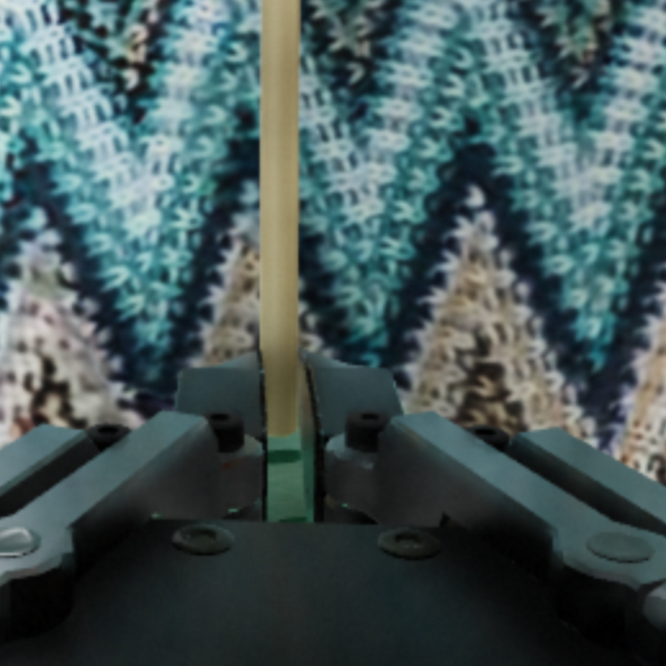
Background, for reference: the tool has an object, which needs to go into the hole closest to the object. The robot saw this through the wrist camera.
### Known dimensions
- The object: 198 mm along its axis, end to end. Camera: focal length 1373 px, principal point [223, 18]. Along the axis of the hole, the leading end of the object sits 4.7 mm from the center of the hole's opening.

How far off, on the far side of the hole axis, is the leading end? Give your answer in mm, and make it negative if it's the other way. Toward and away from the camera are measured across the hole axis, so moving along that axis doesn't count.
-3.2

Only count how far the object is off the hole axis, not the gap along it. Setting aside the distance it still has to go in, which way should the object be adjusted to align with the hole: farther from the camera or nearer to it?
Farther

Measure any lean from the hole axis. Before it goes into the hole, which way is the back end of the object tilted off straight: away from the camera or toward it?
The back end is tilted 3° away from the camera.

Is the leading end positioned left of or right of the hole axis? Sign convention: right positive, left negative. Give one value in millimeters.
-0.1

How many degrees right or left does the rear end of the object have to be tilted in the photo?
5° left.

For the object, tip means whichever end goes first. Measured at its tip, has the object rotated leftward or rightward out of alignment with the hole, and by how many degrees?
Leftward, 5°

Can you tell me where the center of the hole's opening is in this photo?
[280, 456]

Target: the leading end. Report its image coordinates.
[278, 434]

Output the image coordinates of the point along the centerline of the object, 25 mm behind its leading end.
[279, 279]

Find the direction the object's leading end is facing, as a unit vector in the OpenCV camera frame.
[-0.01, 1.00, -0.06]

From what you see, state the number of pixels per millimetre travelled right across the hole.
6.1

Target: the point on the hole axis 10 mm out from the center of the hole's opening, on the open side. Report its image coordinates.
[276, 396]

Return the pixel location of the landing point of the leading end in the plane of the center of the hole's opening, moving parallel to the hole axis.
[280, 463]

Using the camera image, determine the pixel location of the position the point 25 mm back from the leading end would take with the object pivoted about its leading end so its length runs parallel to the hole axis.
[266, 280]

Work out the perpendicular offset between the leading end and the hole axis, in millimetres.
3.2
